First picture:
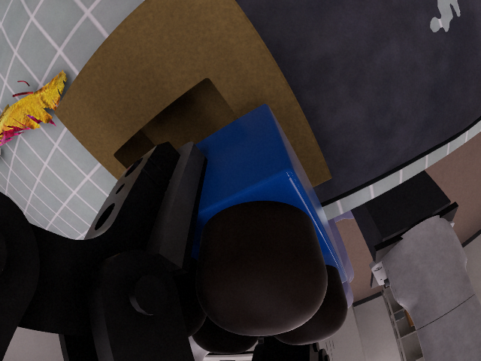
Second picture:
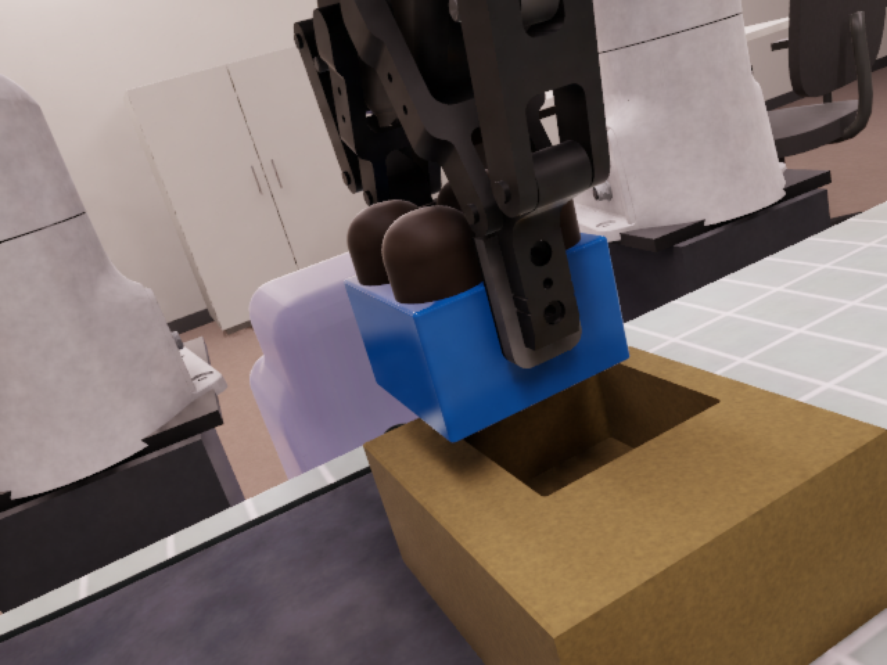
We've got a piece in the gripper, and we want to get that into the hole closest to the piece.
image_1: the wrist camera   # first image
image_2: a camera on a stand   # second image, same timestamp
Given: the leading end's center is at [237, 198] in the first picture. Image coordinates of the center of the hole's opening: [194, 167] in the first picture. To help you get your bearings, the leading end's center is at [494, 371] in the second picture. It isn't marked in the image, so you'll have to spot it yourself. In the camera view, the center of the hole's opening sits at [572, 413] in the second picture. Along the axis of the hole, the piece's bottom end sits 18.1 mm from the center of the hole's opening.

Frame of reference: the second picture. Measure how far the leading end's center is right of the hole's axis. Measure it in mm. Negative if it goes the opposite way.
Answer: -20.5
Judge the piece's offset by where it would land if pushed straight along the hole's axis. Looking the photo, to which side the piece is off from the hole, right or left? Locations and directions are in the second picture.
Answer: Left
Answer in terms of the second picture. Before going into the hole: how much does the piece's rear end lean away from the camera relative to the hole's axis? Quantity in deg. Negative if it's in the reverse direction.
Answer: -1
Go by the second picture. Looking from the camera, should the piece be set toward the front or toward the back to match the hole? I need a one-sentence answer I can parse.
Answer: It should be set toward the front.
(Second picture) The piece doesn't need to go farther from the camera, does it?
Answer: No, it doesn't.
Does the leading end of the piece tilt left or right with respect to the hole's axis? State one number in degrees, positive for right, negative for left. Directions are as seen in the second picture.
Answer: 0
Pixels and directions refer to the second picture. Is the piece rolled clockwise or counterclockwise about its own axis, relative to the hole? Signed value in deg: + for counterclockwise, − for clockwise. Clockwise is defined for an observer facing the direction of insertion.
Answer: 0
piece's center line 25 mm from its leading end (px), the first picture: [237, 246]
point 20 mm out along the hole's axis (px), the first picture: [187, 195]
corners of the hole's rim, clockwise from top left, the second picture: [442, 424], [592, 353], [722, 400], [544, 498]
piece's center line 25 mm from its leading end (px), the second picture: [475, 299]
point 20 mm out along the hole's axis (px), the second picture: [558, 357]
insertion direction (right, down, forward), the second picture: [0.27, 0.91, 0.32]
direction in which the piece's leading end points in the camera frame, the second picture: [0.26, 0.91, 0.34]
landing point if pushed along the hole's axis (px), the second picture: [508, 420]
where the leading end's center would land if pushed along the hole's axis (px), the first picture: [237, 173]
